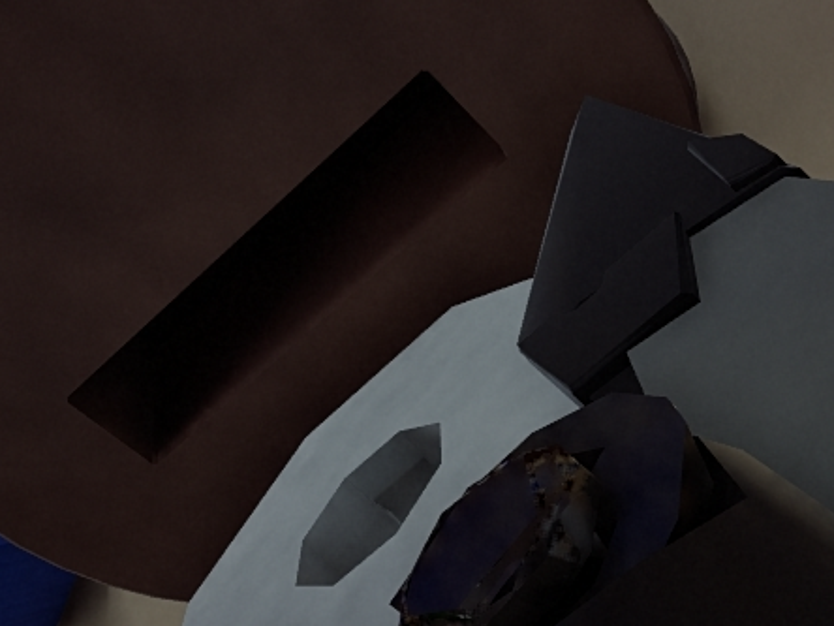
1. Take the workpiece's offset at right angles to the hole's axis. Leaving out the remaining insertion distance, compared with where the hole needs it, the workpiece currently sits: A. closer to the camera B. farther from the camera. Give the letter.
B
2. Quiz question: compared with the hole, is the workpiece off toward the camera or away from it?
Away from it
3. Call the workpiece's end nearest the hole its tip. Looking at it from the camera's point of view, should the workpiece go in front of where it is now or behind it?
front
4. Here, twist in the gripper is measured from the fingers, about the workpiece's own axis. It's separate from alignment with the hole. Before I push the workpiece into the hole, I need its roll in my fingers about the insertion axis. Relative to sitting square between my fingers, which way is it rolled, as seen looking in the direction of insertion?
Clockwise
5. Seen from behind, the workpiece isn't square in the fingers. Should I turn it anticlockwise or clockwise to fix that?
anticlockwise
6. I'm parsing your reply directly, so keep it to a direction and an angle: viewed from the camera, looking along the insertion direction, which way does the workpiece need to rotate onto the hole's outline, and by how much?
clockwise 2°
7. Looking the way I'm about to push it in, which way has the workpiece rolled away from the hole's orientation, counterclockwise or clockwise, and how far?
Counterclockwise, 2°.
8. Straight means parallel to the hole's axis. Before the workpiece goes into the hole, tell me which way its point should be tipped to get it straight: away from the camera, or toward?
Toward
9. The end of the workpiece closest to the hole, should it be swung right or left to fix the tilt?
It should be swung left.
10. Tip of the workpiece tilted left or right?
Right
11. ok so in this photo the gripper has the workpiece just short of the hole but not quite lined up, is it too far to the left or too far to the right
too far to the right
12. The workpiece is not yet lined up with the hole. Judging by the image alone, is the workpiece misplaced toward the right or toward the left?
Toward the right
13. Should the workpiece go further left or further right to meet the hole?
left
